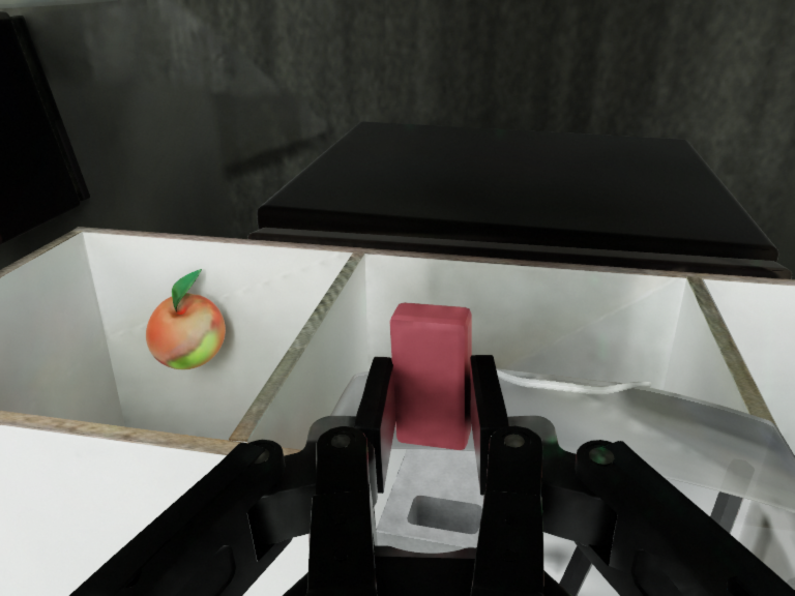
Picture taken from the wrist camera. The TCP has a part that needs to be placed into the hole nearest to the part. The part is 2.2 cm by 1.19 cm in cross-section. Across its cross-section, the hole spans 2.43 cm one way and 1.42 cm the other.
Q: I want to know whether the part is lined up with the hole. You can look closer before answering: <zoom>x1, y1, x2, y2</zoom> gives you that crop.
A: <zoom>300, 240, 650, 590</zoom>
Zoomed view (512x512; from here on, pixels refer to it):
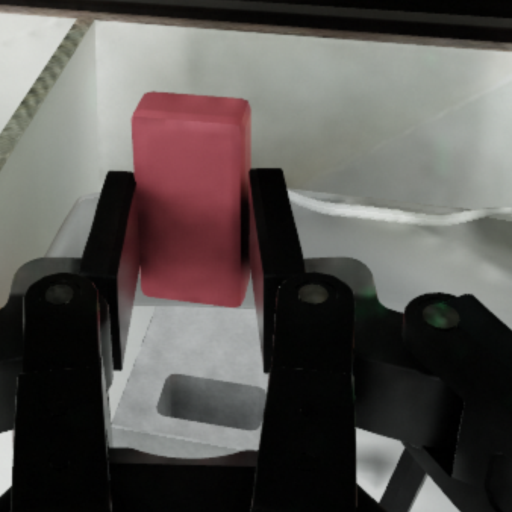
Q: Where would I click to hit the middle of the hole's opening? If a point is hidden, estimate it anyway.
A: [211, 401]
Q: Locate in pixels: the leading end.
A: [195, 288]
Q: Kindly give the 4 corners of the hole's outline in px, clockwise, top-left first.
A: [168, 372], [268, 388], [259, 432], [153, 414]
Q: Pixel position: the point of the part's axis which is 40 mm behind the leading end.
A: [191, 122]
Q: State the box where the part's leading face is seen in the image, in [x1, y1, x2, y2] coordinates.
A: [139, 266, 250, 312]
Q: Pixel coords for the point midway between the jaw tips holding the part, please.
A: [194, 206]
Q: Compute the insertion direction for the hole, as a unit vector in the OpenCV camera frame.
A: [0.03, 0.90, 0.43]
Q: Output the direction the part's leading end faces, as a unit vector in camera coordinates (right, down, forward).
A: [0.05, 0.89, 0.45]
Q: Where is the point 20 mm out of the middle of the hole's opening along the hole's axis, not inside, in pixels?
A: [212, 333]
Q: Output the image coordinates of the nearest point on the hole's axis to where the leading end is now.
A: [212, 272]
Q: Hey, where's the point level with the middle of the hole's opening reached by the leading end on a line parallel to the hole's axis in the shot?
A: [196, 418]
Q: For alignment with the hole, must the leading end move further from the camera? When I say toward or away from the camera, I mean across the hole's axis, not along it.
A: Yes
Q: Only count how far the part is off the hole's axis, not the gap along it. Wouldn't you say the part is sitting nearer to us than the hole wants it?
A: Yes
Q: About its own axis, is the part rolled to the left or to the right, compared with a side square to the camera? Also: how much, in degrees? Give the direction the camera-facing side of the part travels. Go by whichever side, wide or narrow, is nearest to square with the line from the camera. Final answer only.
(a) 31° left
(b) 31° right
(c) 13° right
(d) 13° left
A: d
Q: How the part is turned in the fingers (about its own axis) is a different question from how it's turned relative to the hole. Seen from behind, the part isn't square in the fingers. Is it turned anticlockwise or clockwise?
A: clockwise
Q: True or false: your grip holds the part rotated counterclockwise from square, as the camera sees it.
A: False
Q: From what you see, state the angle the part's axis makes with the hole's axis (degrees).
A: 1°
